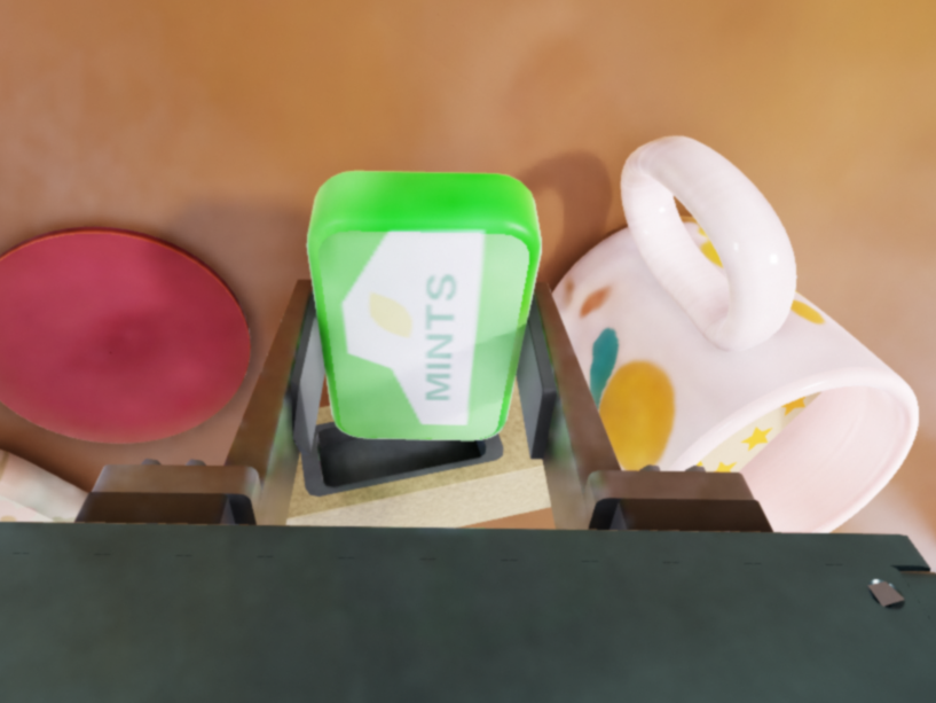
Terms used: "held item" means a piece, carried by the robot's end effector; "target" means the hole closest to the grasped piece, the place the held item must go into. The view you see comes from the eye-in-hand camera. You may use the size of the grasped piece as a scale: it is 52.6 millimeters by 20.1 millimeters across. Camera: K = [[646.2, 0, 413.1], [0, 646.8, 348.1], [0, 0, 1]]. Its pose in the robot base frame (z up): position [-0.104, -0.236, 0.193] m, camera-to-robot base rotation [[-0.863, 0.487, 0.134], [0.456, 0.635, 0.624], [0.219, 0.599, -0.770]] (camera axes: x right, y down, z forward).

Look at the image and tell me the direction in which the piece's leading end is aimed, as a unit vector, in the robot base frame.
[0.43, 0.88, -0.19]
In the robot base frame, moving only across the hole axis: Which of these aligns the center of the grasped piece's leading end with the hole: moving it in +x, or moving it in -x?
+x
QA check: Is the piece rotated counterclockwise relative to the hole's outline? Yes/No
No
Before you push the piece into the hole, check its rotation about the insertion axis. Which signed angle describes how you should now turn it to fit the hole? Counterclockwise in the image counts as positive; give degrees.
+14°
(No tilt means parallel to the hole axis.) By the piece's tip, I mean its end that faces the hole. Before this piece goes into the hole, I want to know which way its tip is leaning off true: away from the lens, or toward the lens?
Toward the lens
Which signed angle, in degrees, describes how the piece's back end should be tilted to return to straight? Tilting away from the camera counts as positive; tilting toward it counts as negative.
-2°
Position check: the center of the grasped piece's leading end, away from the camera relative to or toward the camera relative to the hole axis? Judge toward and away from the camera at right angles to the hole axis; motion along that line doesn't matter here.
away
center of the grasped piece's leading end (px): (419, 416)
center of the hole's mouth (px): (400, 443)
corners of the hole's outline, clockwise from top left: (314, 430), (470, 401), (489, 455), (323, 489)
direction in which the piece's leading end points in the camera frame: [-0.01, 0.66, 0.75]
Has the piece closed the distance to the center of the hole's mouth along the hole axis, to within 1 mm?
no
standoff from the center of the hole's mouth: 12.5 mm
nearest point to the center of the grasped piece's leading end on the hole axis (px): (400, 422)
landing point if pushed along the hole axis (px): (418, 437)
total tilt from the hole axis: 2°
